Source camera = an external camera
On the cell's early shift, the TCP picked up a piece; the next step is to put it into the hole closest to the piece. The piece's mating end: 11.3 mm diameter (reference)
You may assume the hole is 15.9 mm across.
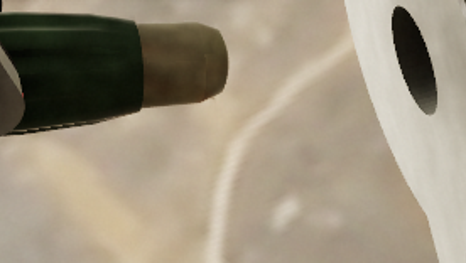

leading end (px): (226, 60)
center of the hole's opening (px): (414, 60)
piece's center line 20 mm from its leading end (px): (79, 69)
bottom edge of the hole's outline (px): (431, 115)
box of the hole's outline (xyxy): [391, 5, 437, 115]
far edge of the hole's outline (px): (399, 65)
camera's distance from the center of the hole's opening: 38.0 cm
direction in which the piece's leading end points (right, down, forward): [0.98, -0.08, 0.19]
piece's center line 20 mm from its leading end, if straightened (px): (86, 104)
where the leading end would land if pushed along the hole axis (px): (406, 3)
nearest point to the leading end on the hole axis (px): (236, 117)
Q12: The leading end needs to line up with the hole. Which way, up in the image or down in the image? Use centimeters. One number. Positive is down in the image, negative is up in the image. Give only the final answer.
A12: 0.78
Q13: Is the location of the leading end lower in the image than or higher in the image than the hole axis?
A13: higher
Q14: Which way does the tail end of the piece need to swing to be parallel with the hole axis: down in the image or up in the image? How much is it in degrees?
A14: down, 14°
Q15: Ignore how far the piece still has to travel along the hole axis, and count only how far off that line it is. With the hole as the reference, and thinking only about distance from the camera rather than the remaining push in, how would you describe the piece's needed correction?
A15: Further from the camera
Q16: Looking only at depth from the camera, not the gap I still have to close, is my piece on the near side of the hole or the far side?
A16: It's on the near side.
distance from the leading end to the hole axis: 0.92 cm
